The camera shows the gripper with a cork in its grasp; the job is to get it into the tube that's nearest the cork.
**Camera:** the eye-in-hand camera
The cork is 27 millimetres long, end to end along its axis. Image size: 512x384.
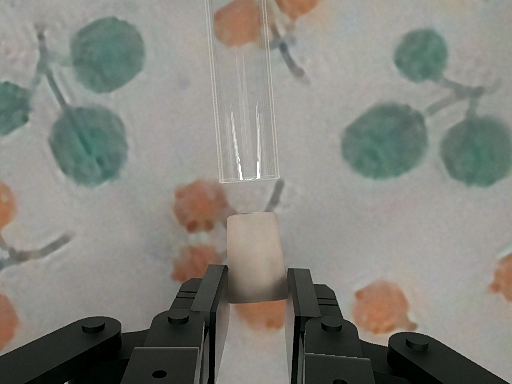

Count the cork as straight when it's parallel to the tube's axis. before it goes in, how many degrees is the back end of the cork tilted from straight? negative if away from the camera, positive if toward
+11°
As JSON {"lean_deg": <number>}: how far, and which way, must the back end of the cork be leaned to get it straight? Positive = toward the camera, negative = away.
{"lean_deg": -11}
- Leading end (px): [251, 215]
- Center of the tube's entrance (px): [249, 180]
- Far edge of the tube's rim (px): [249, 180]
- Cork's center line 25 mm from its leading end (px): [258, 294]
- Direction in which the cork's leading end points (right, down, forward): [-0.08, -0.98, 0.16]
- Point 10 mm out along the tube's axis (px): [252, 211]
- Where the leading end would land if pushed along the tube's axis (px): [249, 180]
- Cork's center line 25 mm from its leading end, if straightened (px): [258, 292]
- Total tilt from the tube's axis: 11°
